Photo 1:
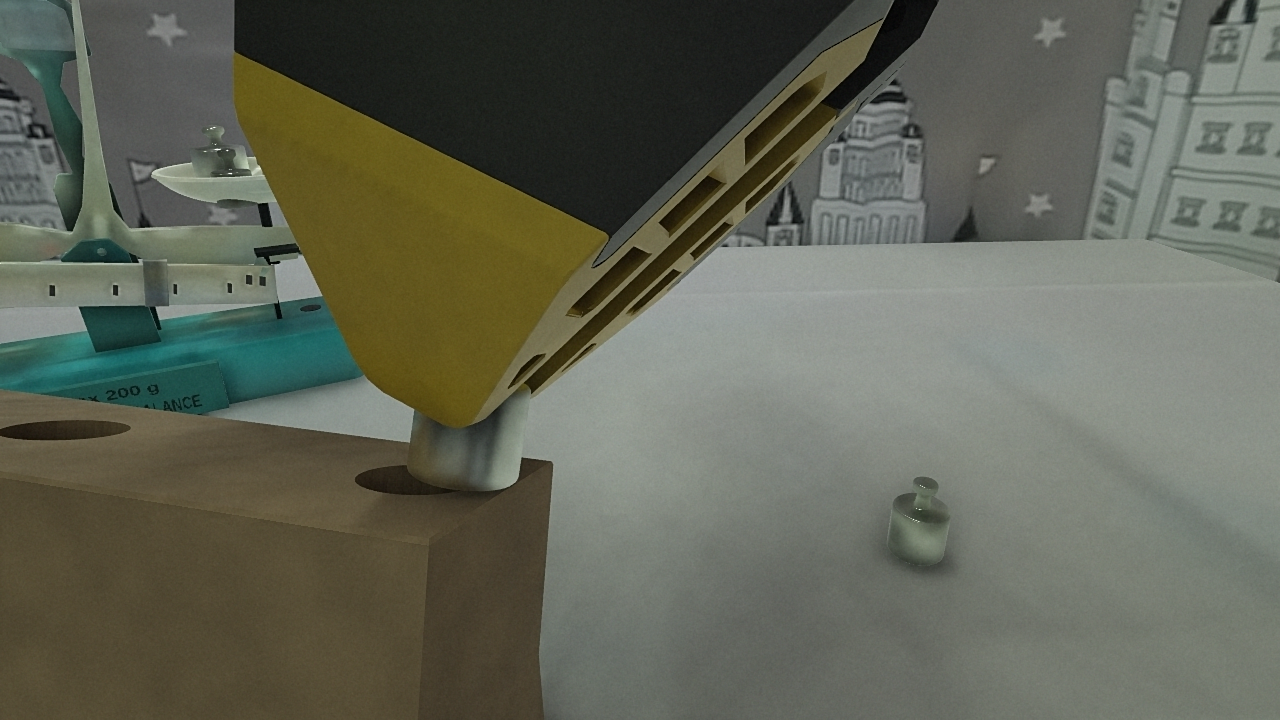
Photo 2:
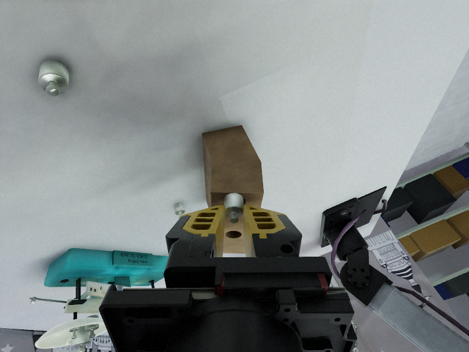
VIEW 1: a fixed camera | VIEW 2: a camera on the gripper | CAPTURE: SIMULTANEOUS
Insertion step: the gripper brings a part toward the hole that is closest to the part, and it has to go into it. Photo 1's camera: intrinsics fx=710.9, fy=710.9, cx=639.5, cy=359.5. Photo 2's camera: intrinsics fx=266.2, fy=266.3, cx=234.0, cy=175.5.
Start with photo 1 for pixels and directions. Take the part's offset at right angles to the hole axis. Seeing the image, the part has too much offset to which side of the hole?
The right
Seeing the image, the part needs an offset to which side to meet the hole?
The left
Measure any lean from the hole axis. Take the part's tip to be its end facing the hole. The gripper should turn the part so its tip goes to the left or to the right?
So the tip goes to the right.
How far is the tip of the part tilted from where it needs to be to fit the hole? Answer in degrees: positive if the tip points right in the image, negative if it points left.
-4°
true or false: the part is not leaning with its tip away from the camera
false
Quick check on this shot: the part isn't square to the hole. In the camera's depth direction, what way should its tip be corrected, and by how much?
Toward the camera, 2°
